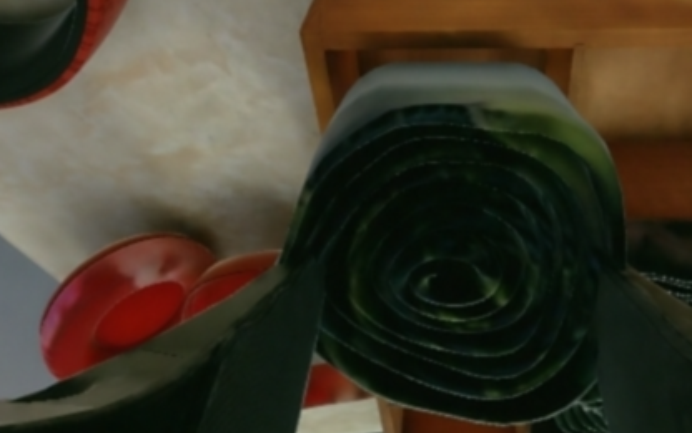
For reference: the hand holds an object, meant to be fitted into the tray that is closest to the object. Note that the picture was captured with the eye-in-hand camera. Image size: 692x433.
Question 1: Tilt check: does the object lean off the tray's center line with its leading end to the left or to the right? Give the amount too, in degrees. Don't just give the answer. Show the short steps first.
Leading end at (454, 173)
50 mm back along its center line: (451, 255)
If it were straight, that would be at (452, 309)
The difference has a component of 1.8 px to the left
At about 3.84 px/mm, that's 1.8 / 3.84 = 0.5 mm
Its rear end leans asin(0.5 / 50) = 1° that way, so its leading end points to the right
Answer: 1 deg right

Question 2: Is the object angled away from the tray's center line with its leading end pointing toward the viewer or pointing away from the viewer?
Away

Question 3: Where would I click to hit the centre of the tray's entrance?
(450, 142)

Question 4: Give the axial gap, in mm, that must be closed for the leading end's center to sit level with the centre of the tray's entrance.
16.4 mm

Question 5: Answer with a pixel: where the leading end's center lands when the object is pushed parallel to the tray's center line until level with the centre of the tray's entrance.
(454, 140)

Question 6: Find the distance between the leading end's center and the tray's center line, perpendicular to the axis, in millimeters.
1.8
